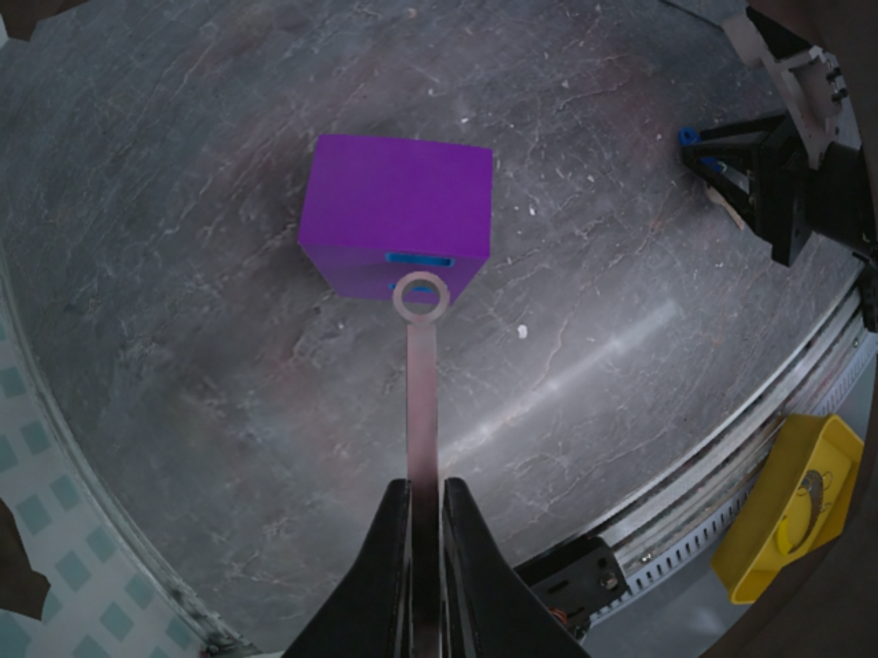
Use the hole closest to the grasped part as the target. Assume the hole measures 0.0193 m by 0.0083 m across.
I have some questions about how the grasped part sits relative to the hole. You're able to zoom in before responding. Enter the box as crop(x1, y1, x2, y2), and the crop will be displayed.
crop(260, 190, 600, 530)
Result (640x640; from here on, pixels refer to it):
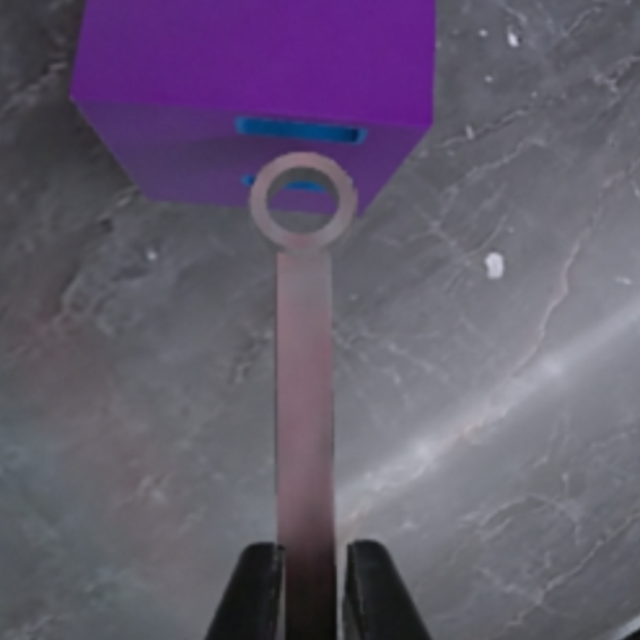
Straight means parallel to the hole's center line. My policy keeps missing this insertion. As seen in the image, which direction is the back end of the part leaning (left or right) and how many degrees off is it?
Right, 5 degrees
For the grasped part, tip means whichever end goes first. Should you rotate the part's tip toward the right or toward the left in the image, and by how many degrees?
Toward the right, 5°
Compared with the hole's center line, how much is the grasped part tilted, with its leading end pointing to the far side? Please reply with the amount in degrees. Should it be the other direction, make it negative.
11
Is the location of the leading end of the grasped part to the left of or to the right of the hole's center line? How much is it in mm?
0.6 mm right
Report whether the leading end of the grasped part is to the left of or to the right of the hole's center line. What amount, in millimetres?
0.6 mm right
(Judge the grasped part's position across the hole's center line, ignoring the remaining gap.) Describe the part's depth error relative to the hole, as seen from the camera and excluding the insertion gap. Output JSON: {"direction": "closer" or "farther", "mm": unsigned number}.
{"direction": "closer", "mm": 3.1}
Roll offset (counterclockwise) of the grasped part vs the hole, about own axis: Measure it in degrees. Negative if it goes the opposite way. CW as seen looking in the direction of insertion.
4
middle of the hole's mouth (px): x=300, y=130
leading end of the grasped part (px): x=302, y=157
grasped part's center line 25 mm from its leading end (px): x=303, y=309
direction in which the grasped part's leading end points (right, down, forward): [-0.02, -0.95, 0.30]
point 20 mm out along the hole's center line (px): x=290, y=250
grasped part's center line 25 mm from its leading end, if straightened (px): x=289, y=313
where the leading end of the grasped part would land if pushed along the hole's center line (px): x=304, y=125
